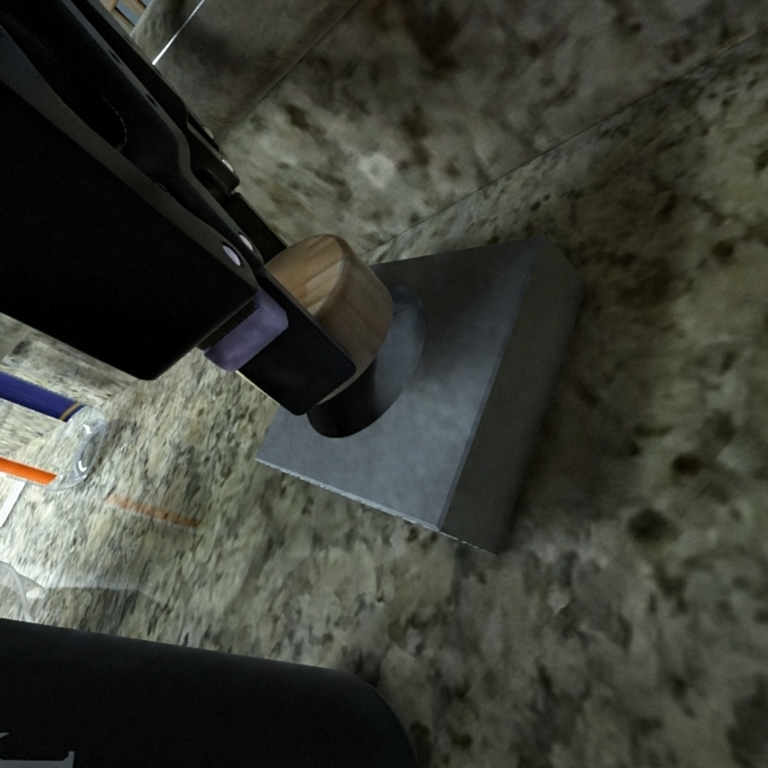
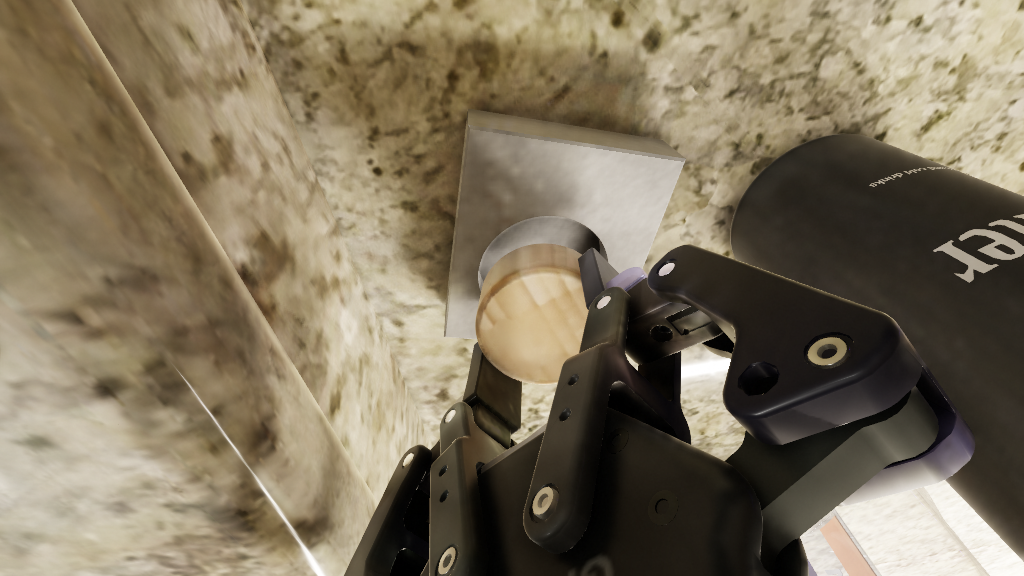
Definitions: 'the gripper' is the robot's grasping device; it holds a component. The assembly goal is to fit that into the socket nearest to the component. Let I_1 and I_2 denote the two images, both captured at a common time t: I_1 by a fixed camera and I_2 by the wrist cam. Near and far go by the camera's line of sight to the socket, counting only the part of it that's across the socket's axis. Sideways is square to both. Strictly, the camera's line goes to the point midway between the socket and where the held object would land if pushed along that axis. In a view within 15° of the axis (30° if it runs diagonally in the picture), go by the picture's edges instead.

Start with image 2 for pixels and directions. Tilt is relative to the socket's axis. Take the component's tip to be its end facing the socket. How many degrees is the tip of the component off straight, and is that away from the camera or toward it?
8°, away from the camera
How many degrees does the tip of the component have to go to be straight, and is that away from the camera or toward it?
8°, toward the camera
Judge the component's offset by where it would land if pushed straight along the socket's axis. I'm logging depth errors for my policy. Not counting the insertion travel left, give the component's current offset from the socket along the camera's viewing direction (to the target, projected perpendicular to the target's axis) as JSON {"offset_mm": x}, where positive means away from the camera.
{"offset_mm": 4.6}
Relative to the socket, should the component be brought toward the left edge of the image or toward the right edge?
It should be brought toward the right edge.
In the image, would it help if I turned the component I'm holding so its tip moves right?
No
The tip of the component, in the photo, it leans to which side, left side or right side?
right
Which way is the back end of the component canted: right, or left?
It's canted left.
